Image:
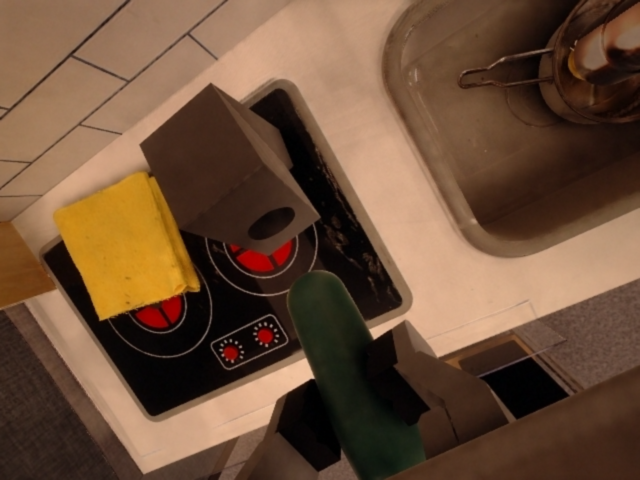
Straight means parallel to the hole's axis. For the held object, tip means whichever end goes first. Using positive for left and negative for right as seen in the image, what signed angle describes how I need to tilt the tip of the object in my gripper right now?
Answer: 6°
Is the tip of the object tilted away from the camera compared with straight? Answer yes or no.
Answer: yes
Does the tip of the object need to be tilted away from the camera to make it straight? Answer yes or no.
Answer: no
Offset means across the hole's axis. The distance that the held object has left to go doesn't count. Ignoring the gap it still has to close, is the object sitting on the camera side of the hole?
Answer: Yes
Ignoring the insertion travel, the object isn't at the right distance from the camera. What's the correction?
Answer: Move it farther from the camera.
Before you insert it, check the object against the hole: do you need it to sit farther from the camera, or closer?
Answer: Farther
